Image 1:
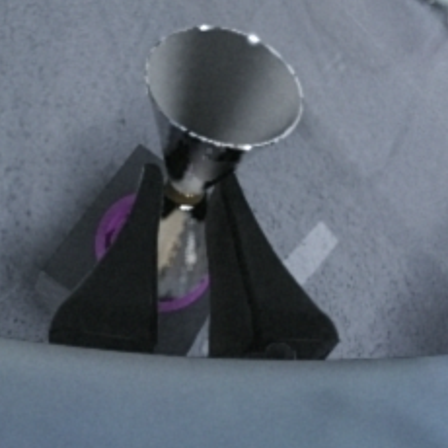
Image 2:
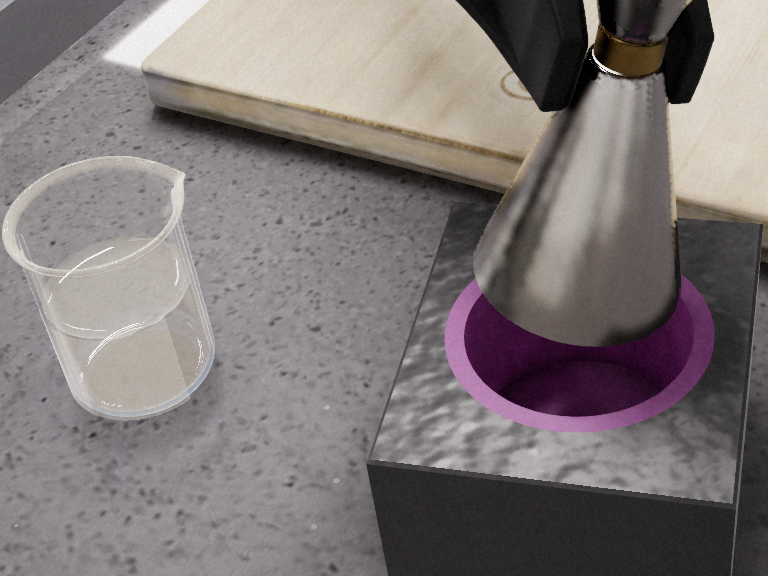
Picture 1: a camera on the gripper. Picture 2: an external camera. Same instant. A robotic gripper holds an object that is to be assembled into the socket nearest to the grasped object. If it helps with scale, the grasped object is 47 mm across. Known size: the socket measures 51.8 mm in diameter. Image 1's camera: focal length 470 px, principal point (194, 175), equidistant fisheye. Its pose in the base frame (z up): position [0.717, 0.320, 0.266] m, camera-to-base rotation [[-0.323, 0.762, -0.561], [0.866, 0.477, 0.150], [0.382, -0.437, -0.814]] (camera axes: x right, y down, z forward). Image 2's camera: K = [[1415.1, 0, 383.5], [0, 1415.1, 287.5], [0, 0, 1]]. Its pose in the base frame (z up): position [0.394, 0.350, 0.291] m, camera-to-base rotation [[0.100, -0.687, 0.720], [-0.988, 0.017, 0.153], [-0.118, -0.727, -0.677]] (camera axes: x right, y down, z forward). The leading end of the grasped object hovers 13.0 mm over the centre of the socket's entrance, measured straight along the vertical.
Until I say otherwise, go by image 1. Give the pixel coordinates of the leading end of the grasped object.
(161, 251)
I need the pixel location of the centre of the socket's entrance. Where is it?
(157, 249)
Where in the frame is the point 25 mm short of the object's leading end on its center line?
(170, 228)
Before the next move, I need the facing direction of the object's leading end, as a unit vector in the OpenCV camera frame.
[-0.20, 0.52, 0.83]
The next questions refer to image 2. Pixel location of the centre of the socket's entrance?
(577, 331)
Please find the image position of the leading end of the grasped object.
(576, 272)
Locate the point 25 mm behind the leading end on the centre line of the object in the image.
(596, 186)
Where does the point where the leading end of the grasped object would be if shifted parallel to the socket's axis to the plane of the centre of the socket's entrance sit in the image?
(578, 313)
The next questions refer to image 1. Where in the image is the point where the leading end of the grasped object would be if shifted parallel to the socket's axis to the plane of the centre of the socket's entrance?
(152, 259)
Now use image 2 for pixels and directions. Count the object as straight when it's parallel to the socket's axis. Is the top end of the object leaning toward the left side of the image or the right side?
Right side
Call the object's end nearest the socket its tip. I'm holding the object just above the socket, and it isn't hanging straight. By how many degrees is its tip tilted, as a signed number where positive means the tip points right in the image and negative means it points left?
-11.2°
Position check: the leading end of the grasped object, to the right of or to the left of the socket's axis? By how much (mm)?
0.3 mm right
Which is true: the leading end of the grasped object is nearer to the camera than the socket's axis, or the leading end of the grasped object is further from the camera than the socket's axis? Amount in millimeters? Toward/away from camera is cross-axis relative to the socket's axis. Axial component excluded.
5.8 mm further
